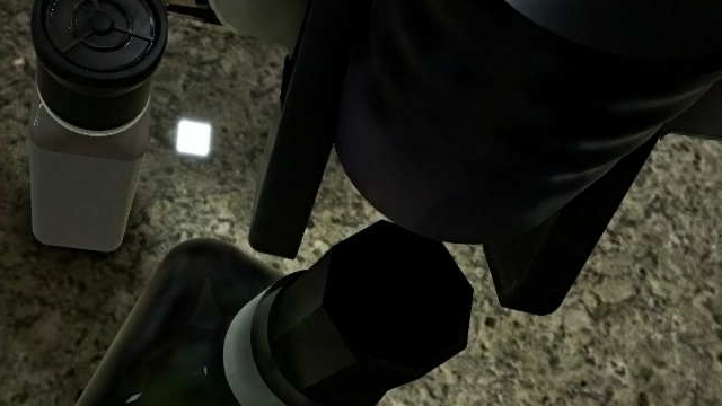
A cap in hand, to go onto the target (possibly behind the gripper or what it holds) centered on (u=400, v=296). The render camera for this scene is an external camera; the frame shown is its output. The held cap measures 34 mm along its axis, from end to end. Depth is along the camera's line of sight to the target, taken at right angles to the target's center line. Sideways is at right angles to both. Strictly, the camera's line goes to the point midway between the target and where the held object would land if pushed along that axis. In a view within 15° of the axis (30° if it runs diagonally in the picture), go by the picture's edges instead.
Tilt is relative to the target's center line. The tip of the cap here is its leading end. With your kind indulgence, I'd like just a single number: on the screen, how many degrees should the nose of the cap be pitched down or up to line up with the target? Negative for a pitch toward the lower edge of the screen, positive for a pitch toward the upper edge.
+5.9°

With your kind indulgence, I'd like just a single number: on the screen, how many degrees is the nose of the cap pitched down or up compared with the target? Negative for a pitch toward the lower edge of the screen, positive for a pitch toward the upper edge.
-5.9°

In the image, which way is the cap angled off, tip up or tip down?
Tip down

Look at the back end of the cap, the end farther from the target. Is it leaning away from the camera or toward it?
Toward it

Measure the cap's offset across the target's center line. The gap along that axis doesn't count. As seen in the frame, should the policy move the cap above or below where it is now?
Below
